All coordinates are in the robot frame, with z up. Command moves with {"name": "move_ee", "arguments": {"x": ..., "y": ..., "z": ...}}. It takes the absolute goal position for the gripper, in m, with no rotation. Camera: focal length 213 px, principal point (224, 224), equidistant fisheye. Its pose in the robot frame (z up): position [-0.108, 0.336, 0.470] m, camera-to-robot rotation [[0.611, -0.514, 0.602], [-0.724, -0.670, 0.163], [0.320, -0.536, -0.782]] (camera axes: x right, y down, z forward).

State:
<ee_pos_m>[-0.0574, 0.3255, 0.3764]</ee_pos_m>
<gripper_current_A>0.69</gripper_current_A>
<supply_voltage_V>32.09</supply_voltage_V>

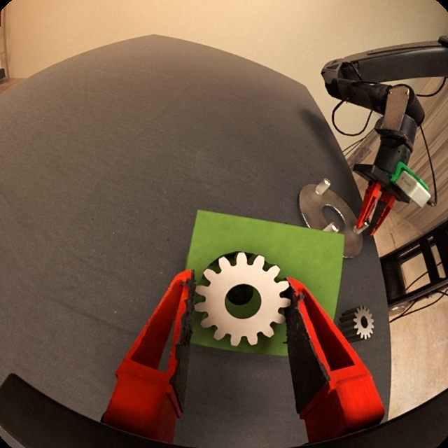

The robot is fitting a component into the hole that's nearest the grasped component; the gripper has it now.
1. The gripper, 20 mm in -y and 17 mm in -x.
{"name": "move_ee", "arguments": {"x": -0.0744, "y": 0.3055, "z": 0.3764}}
